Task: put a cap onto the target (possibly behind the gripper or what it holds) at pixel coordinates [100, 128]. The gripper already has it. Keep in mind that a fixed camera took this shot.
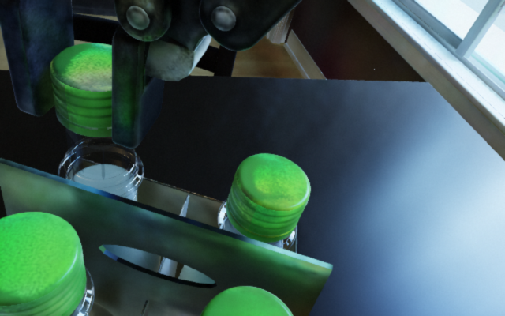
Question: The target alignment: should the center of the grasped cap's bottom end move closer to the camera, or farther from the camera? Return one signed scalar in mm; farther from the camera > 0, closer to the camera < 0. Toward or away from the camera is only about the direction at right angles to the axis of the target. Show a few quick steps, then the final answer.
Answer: Leading end at (100, 111), target at (100, 128)
Gap along the axis ≈ 5.6 mm
Pushed straight on, it lands at (101, 124)
Its miss has a component of 3.9 px farther from the camera
Scale that way ≈ 2.0 px/mm
Offset = 3.9 / 2.0 = 2.0 mm
So: -2.0

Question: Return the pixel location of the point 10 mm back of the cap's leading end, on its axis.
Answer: (98, 85)

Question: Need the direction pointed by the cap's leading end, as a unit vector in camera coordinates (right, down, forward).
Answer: [-0.21, 0.70, 0.68]

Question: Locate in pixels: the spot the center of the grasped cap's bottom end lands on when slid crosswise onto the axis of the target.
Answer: (99, 114)

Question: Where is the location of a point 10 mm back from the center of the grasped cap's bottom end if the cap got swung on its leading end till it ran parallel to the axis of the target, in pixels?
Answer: (99, 85)
